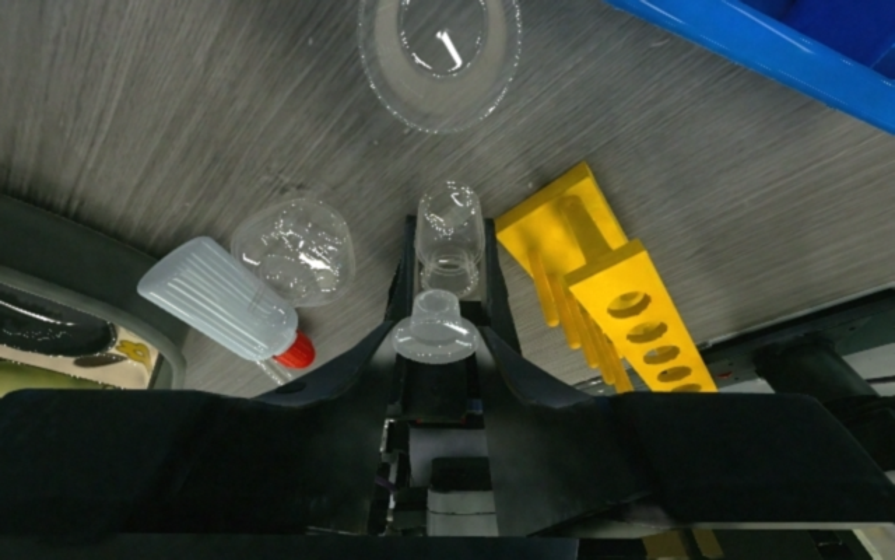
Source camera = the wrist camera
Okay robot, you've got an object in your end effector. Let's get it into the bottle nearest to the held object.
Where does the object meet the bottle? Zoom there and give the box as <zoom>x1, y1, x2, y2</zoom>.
<zoom>330, 230, 500, 400</zoom>
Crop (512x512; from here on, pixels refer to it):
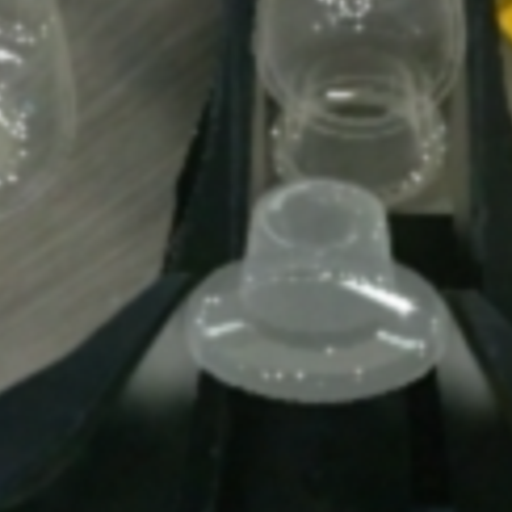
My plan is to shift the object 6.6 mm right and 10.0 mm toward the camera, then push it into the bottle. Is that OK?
Not yet. That move goes the wrong way. Swing the object's tail end 5° toward the camera, pivoting on its leading end. Move the object 6.6 mm right and 10.0 mm away from the camera. Then slide it straight in.
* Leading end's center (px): [319, 219]
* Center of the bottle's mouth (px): [358, 153]
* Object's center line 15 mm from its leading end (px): [317, 299]
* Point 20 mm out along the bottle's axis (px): [359, 234]
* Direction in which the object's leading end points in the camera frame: [0.00, -0.76, 0.66]
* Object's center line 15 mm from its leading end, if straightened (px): [316, 294]
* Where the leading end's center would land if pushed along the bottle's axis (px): [323, 112]
